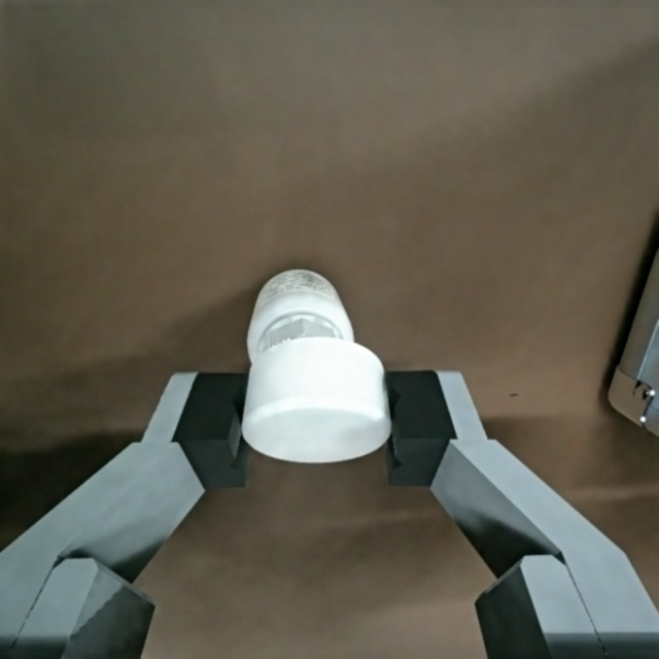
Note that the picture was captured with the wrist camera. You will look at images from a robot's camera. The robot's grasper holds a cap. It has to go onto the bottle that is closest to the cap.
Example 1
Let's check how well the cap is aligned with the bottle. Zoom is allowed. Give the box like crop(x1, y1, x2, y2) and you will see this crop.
crop(200, 230, 460, 490)
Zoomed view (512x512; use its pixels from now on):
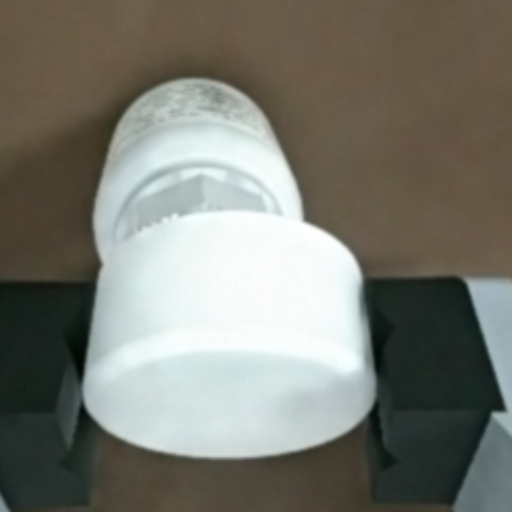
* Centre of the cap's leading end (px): [230, 289]
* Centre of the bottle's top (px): [205, 287]
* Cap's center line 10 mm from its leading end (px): [230, 371]
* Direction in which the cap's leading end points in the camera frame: [-0.02, -0.77, 0.64]
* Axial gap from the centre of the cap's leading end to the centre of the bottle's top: 11.7 mm
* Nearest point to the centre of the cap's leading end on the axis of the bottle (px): [209, 338]
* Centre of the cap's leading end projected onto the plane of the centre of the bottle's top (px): [224, 243]
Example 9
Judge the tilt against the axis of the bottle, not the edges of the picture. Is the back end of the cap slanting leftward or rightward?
It slants leftward.
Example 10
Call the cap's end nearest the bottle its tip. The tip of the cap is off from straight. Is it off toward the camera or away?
toward
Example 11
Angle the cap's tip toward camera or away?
away
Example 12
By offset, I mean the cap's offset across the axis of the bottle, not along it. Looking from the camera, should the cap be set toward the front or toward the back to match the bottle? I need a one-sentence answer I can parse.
It should be set toward the back.
